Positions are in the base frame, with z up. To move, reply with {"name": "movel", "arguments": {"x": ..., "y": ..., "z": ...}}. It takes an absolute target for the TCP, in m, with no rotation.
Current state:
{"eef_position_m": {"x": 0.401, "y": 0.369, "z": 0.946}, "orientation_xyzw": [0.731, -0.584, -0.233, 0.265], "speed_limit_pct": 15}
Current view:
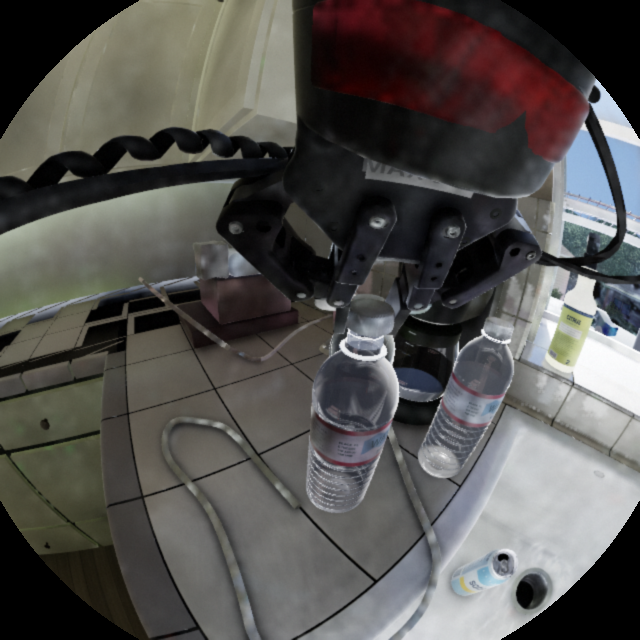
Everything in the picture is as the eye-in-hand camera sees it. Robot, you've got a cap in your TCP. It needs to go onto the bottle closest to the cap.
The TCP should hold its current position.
{"name": "movel", "arguments": {"x": 0.401, "y": 0.369, "z": 0.946}}
